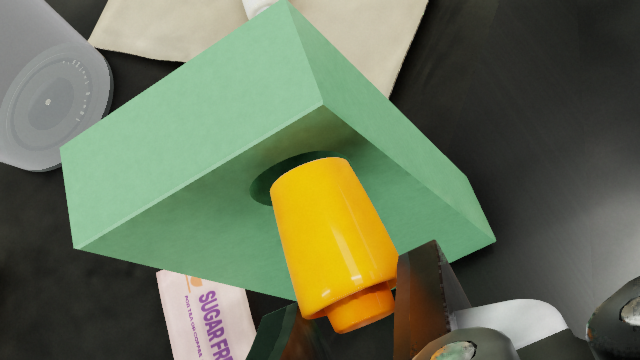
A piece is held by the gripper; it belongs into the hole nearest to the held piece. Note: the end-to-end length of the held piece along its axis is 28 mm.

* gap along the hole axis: 6 mm
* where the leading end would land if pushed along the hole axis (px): (298, 146)
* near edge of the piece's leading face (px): (304, 161)
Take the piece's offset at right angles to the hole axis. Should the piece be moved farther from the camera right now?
Yes
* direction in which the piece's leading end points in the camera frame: [-0.35, -0.88, 0.32]
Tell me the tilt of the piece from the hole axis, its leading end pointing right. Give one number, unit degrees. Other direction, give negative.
-3
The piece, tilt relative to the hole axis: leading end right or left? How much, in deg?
left, 3 degrees
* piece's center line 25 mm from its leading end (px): (360, 308)
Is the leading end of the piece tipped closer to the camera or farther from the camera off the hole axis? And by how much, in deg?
closer, 8 degrees
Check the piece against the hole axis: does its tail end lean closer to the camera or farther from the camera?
farther
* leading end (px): (308, 176)
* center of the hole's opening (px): (301, 180)
